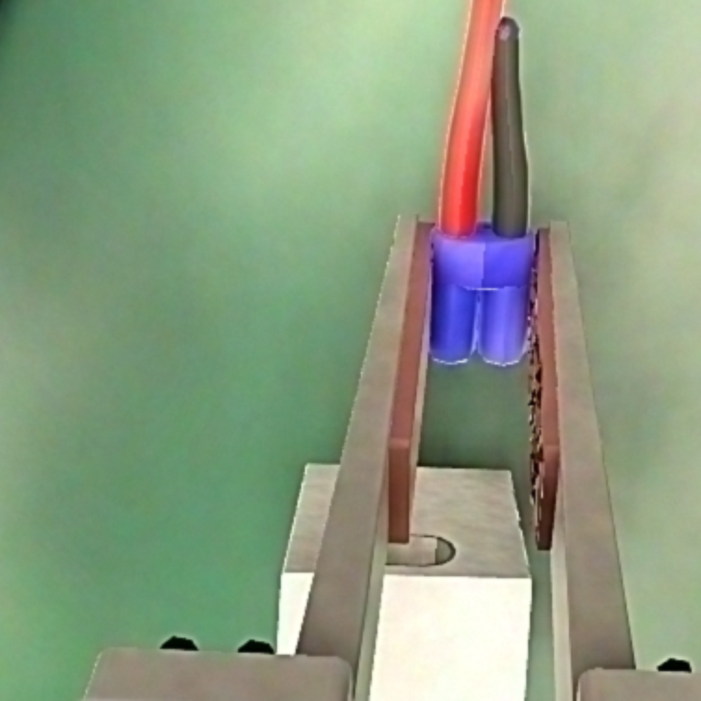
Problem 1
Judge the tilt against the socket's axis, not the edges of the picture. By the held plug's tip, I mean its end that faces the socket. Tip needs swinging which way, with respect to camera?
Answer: Toward the camera.
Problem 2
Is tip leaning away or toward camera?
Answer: away
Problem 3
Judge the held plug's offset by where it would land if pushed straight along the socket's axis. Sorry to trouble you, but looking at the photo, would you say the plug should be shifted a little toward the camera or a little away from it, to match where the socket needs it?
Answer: toward
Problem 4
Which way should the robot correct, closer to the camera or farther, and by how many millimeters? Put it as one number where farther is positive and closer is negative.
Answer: -4 mm
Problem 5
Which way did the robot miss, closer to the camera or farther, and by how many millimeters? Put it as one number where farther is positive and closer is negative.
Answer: +4 mm
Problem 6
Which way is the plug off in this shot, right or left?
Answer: It's off to the right.
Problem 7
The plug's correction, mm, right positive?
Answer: -12 mm
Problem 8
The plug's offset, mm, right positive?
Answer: 12 mm
